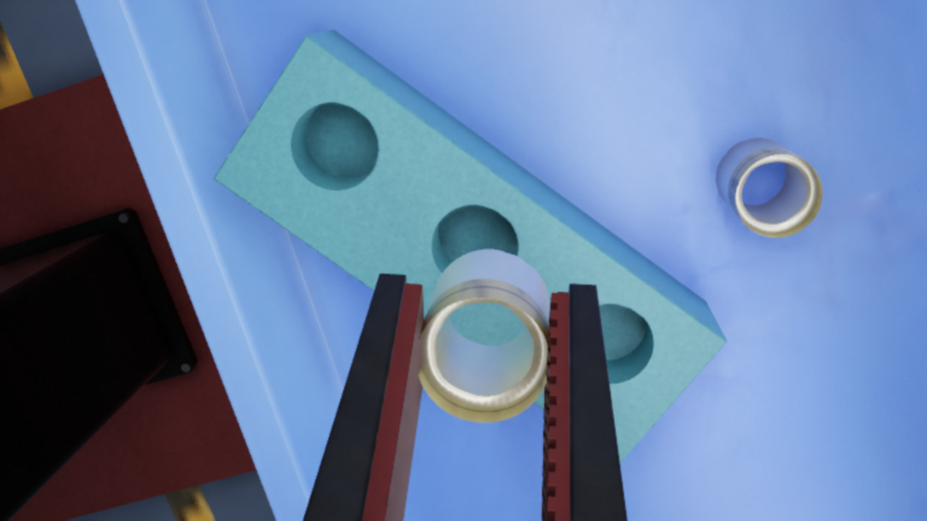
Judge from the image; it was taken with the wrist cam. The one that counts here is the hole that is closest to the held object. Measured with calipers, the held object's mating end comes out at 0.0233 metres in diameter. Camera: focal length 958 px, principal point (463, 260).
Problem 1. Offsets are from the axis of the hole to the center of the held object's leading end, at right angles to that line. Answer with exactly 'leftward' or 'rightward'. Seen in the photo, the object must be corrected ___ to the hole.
leftward
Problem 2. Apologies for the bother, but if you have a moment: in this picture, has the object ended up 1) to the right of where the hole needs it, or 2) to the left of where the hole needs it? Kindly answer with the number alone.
1
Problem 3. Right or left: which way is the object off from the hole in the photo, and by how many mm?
Right, 7.8 mm
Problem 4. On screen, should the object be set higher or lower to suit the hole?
lower
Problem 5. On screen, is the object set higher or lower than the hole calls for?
higher
